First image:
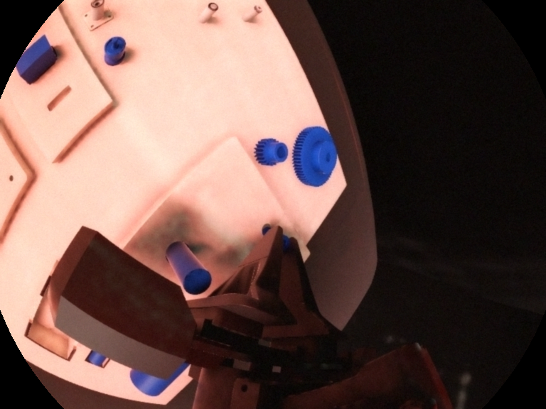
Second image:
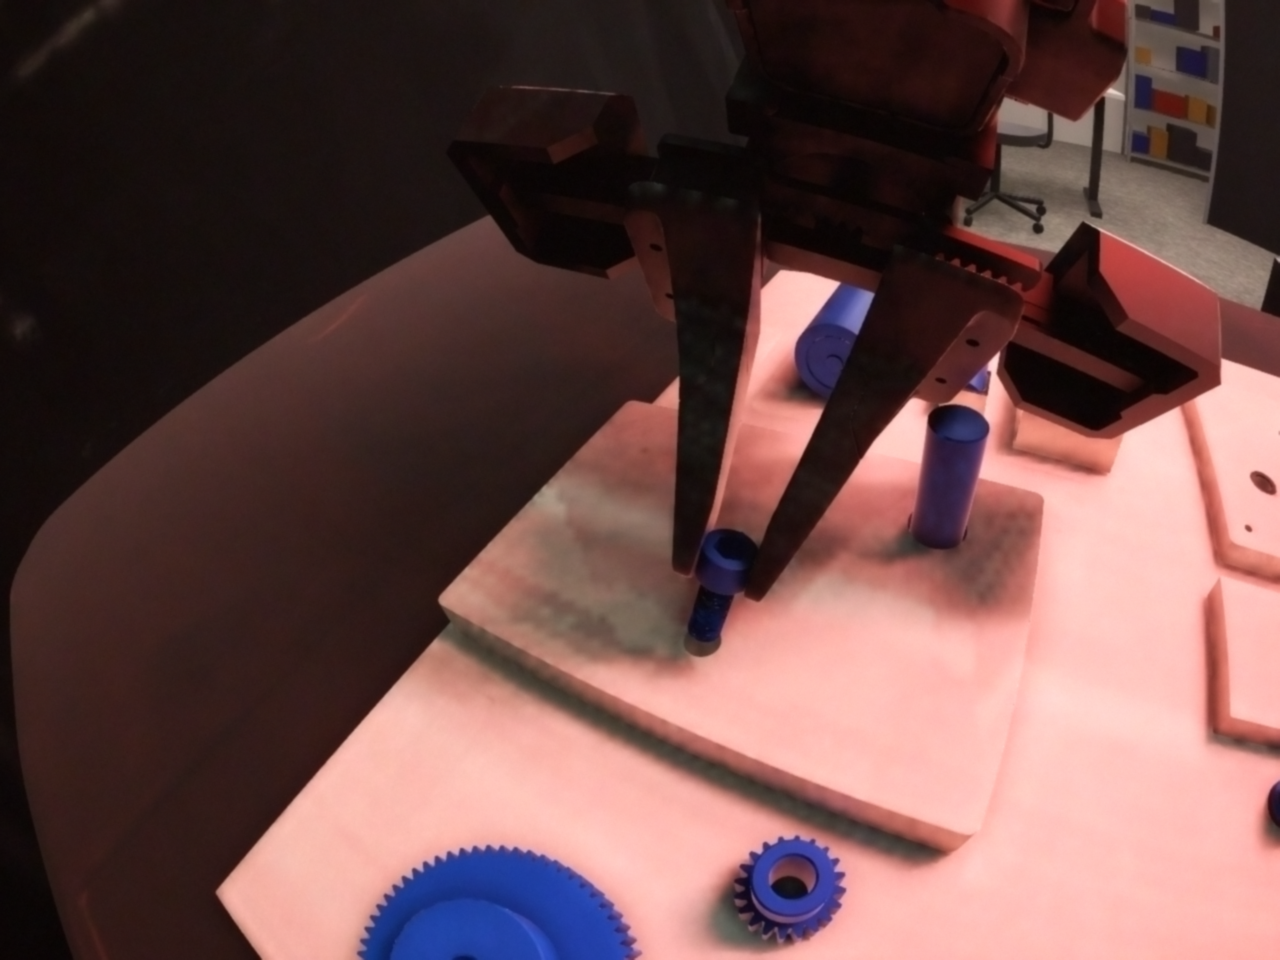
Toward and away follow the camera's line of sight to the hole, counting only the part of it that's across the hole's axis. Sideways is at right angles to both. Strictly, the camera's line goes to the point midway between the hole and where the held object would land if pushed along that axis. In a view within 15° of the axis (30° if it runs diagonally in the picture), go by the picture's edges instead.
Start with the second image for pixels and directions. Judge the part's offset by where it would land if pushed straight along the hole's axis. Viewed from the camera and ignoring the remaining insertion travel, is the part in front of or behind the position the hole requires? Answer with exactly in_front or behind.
behind
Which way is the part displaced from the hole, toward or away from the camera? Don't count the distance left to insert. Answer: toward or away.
away
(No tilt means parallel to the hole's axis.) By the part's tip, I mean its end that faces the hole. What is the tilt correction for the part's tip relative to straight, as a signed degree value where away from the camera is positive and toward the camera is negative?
+2°
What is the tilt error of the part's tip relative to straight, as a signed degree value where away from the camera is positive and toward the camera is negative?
-2°
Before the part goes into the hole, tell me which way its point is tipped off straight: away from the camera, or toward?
Toward
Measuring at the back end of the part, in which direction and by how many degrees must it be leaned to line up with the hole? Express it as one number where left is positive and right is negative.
+18°
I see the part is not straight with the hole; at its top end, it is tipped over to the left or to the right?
It is tipped to the right.
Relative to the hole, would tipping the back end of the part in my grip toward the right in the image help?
No
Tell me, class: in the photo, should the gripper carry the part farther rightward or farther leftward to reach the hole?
It should carry it farther leftward.
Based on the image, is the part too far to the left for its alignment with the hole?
No
